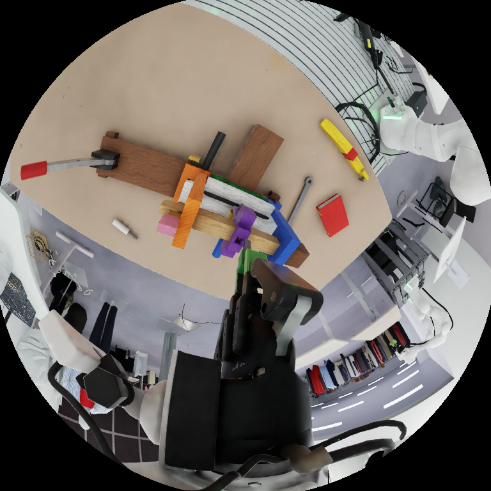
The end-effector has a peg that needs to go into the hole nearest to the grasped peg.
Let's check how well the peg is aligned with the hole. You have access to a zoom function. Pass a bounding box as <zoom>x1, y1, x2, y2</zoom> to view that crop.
<zoom>200, 190, 300, 290</zoom>
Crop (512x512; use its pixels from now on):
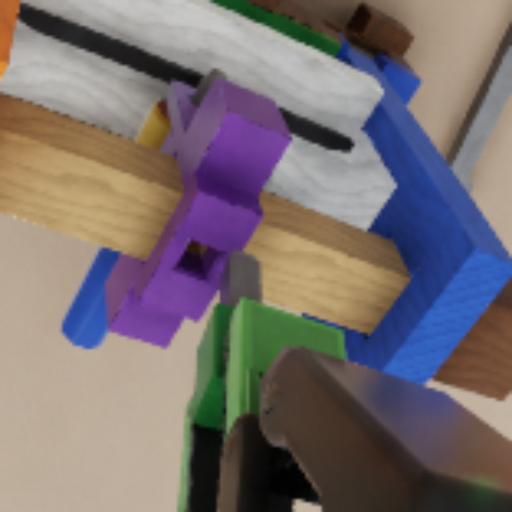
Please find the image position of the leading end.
(240, 259)
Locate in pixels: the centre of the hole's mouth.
(198, 260)
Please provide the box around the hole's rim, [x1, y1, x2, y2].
[173, 240, 223, 280]
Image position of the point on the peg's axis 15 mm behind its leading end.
(240, 296)
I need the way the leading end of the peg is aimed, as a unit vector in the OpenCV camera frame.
[0.01, -0.61, 0.80]
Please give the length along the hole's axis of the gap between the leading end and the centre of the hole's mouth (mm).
3.6 mm
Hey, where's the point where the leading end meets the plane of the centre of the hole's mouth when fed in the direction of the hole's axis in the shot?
(237, 251)
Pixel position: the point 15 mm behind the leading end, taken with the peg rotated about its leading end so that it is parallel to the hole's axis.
(250, 296)
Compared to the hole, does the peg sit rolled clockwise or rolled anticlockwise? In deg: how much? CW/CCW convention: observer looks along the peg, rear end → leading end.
Unclear from this view: somewhere between 4 degrees anticlockwise and 34 degrees anticlockwise. I'd look again from closer, or from another side.
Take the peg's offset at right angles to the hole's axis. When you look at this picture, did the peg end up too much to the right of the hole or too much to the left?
right
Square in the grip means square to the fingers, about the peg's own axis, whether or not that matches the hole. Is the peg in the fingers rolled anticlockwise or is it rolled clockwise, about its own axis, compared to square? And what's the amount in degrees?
Can't tell exactly from this view: somewhere between 5 degrees clockwise and 25 degrees anticlockwise. I'd look again from closer, or from another side.
